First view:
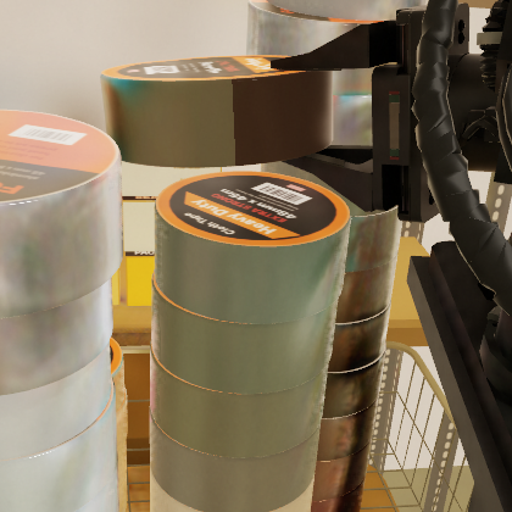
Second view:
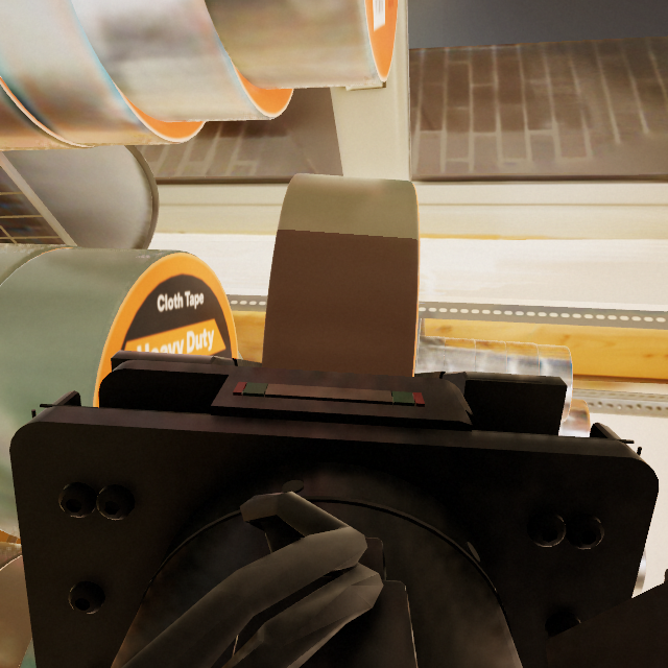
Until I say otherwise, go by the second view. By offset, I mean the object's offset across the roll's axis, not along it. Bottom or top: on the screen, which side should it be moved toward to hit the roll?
bottom
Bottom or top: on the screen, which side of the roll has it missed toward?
top
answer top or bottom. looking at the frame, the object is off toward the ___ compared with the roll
top
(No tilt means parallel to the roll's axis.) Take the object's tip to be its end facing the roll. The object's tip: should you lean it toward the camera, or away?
away
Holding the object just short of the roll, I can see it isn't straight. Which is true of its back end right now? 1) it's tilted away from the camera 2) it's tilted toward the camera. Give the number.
1
